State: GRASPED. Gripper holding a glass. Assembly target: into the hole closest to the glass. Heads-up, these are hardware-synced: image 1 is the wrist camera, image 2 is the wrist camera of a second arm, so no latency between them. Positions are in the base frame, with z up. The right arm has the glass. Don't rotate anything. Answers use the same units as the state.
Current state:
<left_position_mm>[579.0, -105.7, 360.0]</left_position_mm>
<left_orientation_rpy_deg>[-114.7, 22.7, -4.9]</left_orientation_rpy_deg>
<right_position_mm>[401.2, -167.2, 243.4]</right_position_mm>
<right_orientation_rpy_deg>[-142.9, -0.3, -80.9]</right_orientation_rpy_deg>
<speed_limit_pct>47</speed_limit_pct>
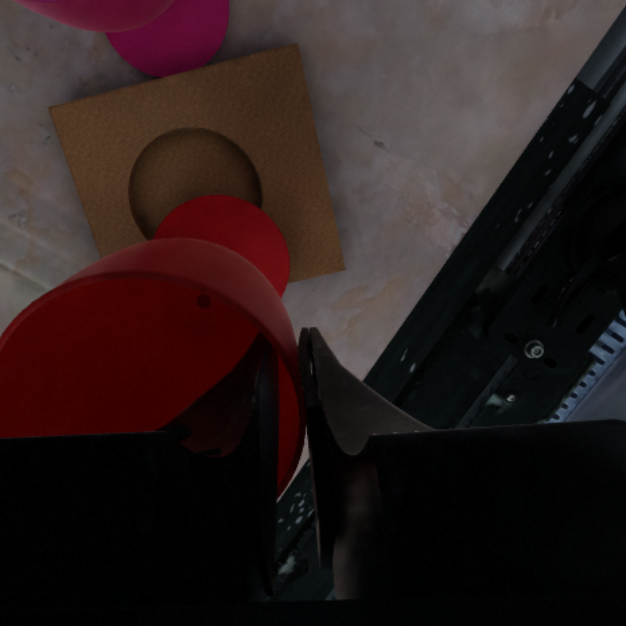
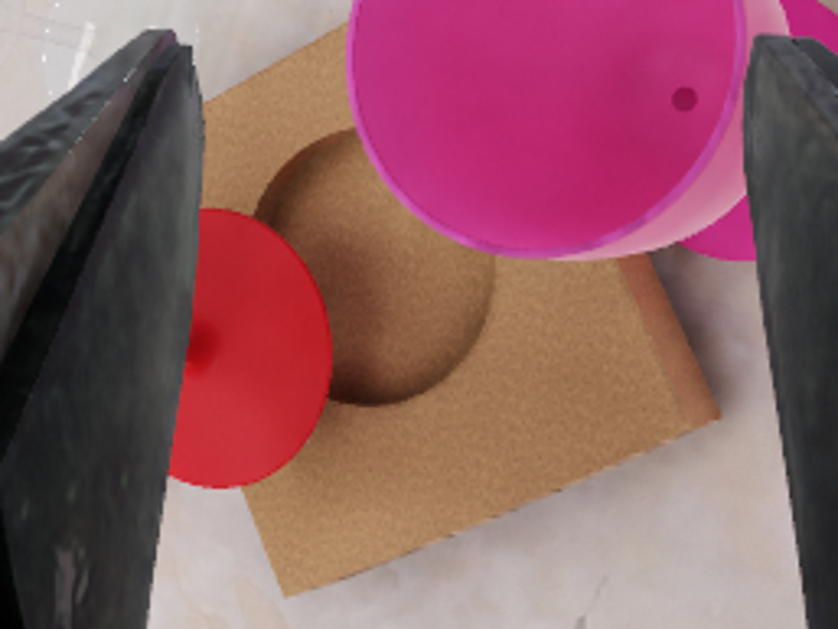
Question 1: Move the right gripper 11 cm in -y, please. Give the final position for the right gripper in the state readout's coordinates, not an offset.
[401.2, -277.2, 243.4]
